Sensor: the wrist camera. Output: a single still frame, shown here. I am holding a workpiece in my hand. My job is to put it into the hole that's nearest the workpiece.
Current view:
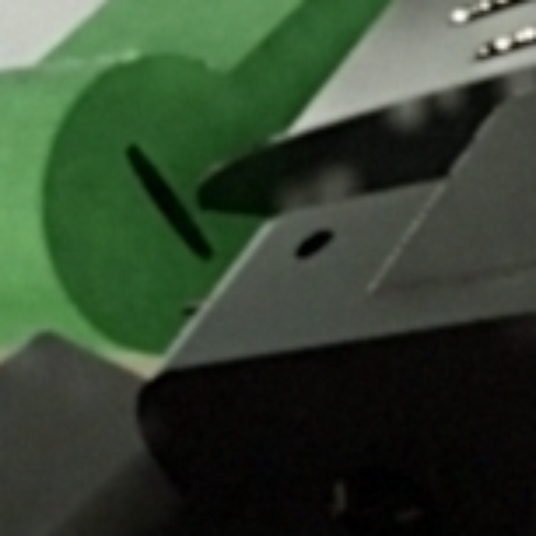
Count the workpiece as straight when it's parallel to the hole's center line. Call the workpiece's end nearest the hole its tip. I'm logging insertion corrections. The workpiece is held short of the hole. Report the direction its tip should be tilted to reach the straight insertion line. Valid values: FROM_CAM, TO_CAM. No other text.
FROM_CAM
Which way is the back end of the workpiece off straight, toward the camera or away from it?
Away from the camera, by 6°.
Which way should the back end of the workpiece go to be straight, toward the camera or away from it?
Toward the camera, by 6°.
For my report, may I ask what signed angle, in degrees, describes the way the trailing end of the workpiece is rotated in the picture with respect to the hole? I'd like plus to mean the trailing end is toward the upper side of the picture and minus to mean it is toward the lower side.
+7°
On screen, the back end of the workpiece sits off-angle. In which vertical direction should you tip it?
Down
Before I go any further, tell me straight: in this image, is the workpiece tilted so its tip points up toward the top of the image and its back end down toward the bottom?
No
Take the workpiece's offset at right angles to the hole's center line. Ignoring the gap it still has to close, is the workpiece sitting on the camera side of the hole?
No
